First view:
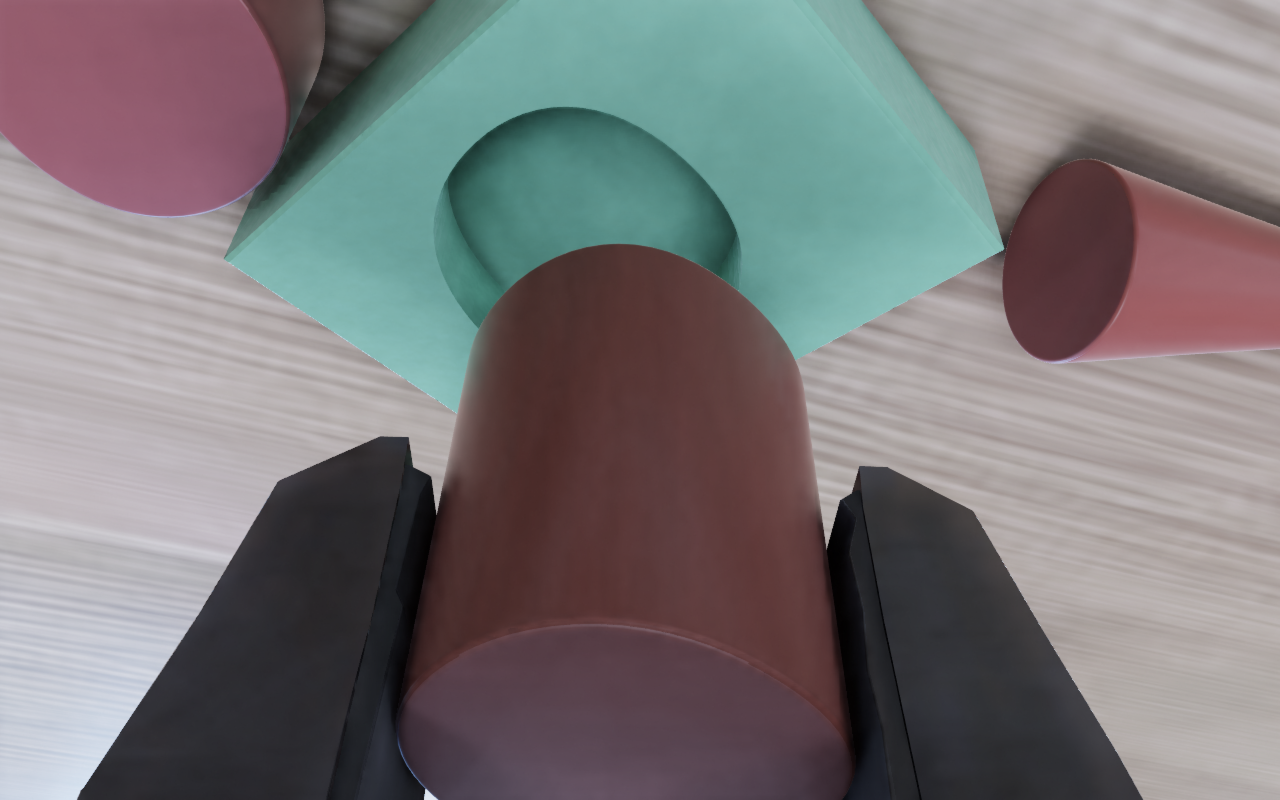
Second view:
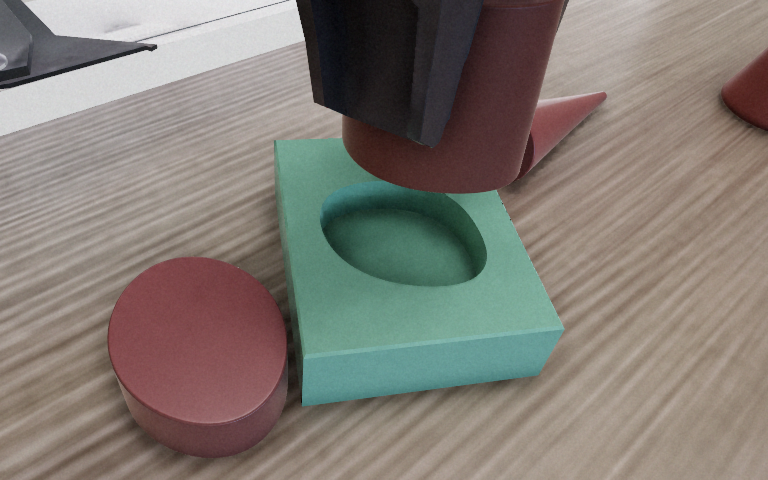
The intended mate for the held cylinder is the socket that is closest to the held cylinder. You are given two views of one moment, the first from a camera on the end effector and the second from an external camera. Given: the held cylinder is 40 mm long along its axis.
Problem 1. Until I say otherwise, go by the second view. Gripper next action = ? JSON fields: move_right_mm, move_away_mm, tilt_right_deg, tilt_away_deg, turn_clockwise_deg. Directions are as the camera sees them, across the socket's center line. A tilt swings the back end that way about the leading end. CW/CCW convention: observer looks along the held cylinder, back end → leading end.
{"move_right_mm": -2.2, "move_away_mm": -6.0, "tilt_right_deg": 3, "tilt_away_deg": -1, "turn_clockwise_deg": 0}
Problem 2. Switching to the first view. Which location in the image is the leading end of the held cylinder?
(631, 398)
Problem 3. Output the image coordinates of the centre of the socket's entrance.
(583, 264)
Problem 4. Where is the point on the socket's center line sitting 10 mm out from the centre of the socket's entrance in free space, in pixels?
(577, 325)
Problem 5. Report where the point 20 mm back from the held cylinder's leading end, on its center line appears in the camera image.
(622, 558)
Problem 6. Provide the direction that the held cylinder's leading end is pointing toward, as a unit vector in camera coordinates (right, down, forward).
[0.04, -0.71, 0.70]
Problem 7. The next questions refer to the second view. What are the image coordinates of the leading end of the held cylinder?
(427, 149)
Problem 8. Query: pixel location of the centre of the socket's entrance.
(402, 229)
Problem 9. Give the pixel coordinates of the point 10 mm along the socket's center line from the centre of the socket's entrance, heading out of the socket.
(408, 199)
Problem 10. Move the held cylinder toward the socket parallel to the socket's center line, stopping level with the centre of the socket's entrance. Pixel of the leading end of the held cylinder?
(414, 215)
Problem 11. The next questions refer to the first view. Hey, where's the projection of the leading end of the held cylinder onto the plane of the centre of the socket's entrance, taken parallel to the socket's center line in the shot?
(639, 265)
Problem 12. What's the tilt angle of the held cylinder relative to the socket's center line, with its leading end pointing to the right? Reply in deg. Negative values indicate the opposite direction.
0
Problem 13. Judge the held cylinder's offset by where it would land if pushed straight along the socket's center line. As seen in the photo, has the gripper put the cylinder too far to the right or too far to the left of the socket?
It has put it too far to the right.
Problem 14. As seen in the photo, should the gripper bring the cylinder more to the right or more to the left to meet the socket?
It should bring it more to the left.
